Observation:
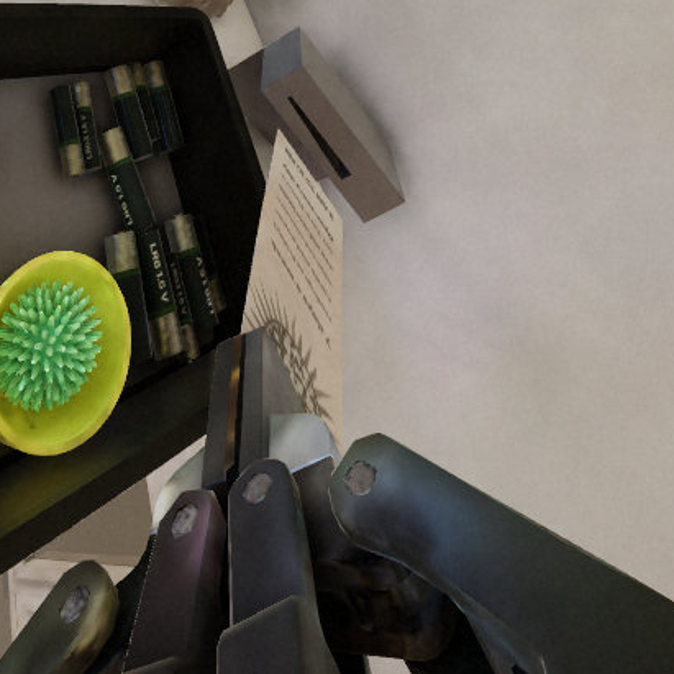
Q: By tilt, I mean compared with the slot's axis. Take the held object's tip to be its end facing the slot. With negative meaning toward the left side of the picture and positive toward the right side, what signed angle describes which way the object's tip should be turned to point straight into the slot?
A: -3°
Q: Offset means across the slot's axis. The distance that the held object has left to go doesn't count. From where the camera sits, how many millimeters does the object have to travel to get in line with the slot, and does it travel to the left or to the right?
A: 6.4 mm, to the right
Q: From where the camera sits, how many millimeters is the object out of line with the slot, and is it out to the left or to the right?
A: 6.4 mm, to the left
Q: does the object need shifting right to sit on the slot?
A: yes
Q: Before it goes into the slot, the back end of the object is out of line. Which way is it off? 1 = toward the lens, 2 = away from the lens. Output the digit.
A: 1
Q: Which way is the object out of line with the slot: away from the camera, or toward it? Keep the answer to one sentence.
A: It is out of line toward the camera.
